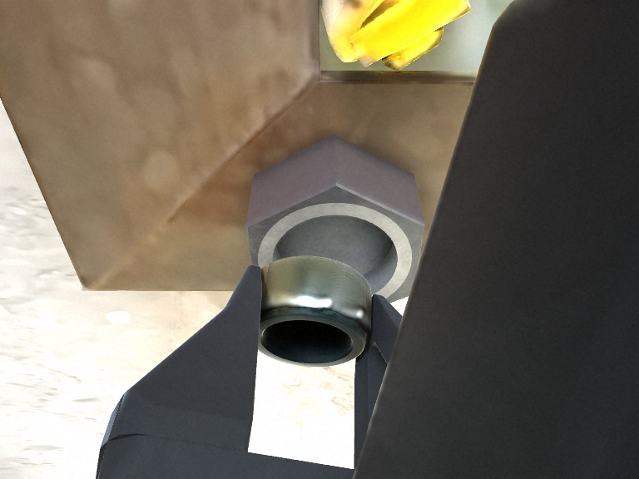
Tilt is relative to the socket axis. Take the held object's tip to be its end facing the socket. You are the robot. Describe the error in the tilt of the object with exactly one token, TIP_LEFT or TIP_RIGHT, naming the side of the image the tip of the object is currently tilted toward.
TIP_RIGHT
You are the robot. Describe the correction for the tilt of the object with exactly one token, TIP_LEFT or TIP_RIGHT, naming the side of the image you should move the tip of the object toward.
TIP_LEFT
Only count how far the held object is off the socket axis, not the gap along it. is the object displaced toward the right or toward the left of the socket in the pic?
toward the left
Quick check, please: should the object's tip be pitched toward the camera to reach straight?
No
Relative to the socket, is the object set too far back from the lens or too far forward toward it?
Too far back from the lens, 3 mm.
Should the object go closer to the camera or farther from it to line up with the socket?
Closer
